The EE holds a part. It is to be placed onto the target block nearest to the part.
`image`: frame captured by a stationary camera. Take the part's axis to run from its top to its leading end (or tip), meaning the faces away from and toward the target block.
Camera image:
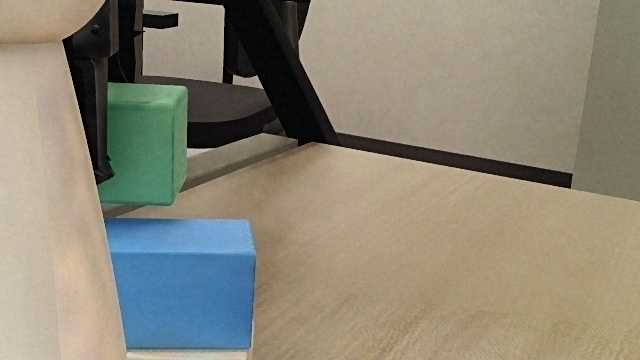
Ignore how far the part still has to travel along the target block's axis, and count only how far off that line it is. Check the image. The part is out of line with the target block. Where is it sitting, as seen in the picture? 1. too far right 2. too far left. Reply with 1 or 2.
2

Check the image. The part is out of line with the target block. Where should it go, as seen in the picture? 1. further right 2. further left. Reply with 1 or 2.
1

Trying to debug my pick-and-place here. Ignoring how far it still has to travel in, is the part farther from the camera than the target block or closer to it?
Farther

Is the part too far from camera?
Yes

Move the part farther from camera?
No
